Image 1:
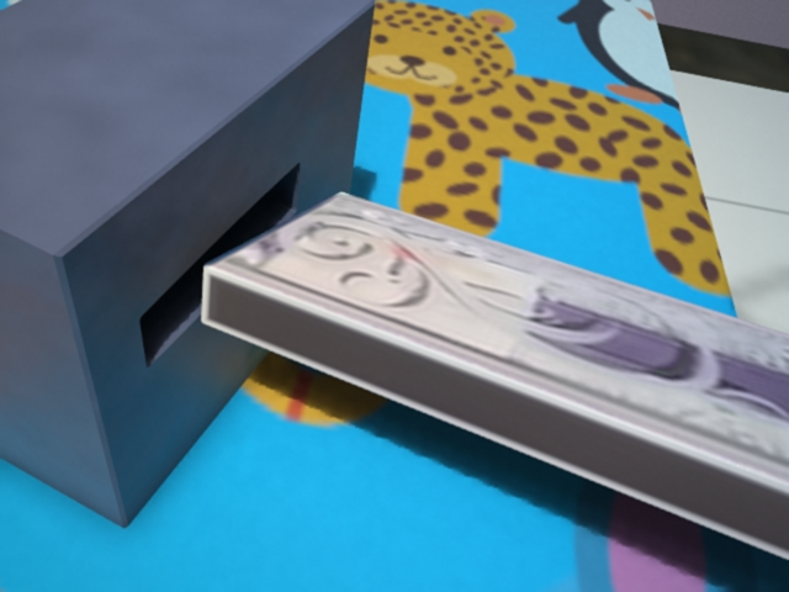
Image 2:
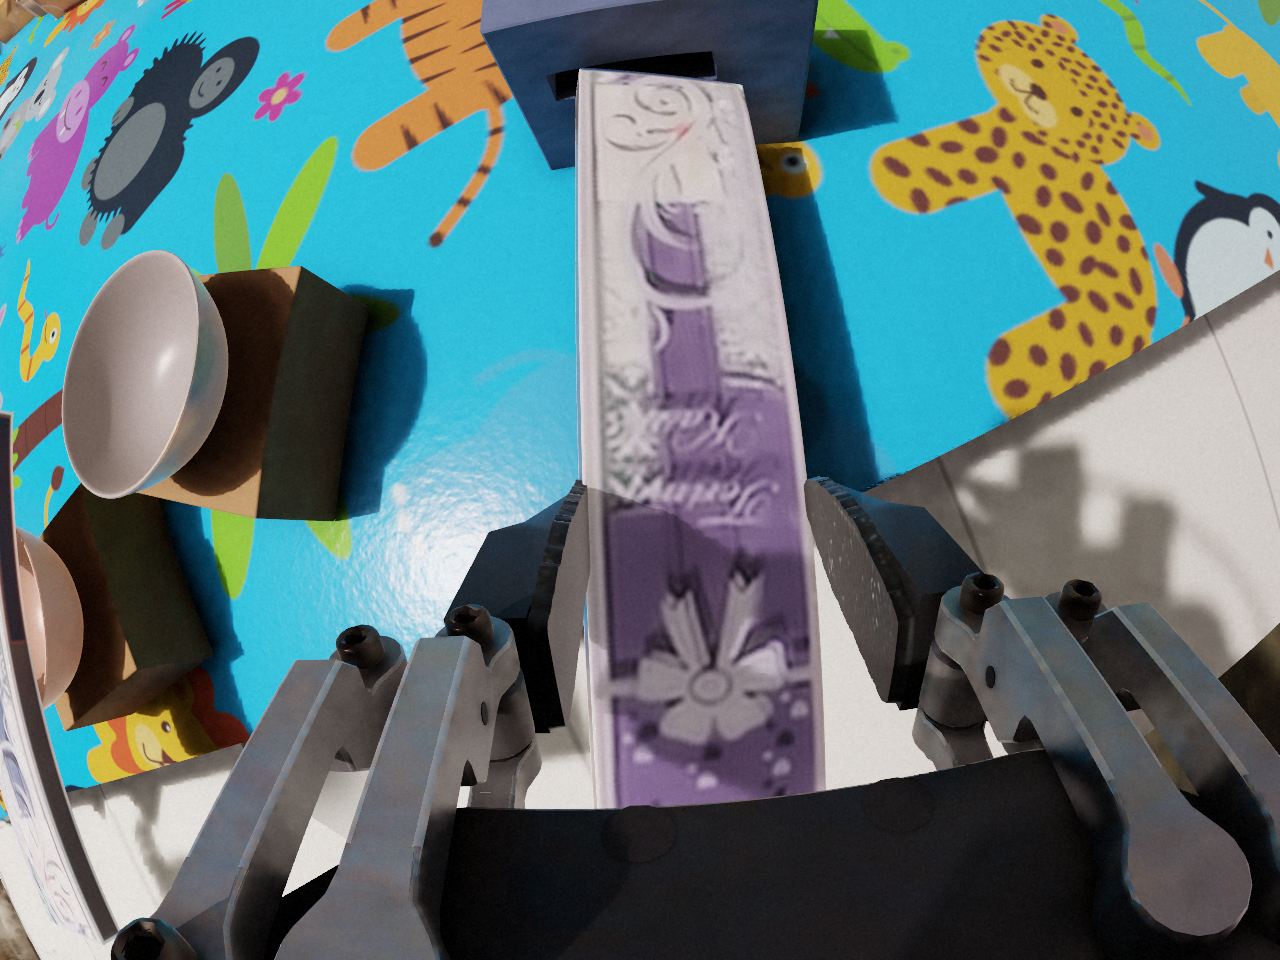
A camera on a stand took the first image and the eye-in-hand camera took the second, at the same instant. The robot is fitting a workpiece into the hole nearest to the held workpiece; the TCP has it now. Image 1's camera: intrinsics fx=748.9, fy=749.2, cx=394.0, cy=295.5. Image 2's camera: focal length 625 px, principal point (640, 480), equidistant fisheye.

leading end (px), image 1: (278, 249)
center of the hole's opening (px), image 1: (230, 256)
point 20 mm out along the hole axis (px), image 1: (321, 299)
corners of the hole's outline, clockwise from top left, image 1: (138, 316), (300, 159), (296, 212), (147, 371)
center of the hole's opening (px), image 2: (632, 75)
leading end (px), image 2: (659, 87)
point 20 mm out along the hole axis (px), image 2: (637, 123)
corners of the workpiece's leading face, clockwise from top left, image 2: (579, 66), (743, 84), (732, 109), (575, 94)
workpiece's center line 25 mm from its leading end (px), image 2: (665, 144)
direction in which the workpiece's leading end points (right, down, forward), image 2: [-0.05, -0.98, 0.22]
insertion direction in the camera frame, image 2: [-0.08, -0.99, 0.09]
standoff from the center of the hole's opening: 6 mm
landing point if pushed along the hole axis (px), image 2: (657, 73)
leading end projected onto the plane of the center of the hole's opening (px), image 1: (251, 236)

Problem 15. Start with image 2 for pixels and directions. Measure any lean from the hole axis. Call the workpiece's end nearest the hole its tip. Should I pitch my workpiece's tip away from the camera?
No.

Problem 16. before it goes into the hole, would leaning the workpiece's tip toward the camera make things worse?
no

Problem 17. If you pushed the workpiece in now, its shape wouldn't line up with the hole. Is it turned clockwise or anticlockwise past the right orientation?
It's turned clockwise past it.

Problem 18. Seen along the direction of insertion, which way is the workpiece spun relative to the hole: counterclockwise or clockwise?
It's spun clockwise.

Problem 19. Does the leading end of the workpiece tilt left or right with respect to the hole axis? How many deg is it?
right, 1.0°

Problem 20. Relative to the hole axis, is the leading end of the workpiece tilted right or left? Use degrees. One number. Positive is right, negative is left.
1.0

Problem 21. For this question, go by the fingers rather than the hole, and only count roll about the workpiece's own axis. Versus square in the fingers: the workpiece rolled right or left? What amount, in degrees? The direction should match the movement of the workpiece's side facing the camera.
right, 12.7°

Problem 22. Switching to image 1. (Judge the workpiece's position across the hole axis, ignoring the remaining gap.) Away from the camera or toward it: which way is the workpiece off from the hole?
away

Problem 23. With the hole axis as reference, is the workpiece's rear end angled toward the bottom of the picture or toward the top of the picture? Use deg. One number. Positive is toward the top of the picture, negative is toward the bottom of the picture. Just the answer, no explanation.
4.4

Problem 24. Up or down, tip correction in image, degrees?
Up 4.4°
